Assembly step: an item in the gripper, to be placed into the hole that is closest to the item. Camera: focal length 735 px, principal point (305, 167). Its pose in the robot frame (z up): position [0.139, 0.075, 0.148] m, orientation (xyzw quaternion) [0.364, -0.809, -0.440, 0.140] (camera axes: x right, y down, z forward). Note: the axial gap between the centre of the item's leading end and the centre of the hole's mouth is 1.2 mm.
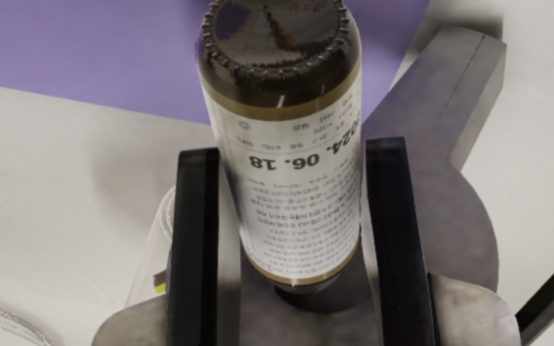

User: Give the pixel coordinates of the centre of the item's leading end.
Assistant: (303, 255)

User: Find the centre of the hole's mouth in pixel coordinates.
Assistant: (326, 254)

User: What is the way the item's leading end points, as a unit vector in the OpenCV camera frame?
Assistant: [0.05, 0.56, 0.82]

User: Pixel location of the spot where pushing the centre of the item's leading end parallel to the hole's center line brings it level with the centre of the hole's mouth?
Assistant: (304, 258)

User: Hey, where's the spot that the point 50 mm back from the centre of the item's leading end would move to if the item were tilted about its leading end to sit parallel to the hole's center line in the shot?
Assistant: (257, 107)

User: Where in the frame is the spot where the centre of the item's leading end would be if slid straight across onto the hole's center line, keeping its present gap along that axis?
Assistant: (326, 251)

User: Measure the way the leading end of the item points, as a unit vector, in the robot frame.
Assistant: [-0.75, 0.66, -0.02]

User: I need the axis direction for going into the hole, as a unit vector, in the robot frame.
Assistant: [-0.81, 0.58, 0.00]

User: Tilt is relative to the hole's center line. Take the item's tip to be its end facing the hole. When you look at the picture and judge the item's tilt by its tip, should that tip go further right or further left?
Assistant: The tip should go further right.

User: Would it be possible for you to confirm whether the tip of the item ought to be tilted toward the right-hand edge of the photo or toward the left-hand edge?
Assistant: It ought to be tilted toward the right-hand edge.

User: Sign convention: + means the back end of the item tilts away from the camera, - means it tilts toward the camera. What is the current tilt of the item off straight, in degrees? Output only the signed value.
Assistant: -3

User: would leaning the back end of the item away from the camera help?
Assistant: yes

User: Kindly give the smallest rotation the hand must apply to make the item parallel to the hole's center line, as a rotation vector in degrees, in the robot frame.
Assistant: [1, 1, 6]

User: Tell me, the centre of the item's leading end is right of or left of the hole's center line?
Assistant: left

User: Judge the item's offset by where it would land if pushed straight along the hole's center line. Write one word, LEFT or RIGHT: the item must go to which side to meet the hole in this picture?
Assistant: RIGHT
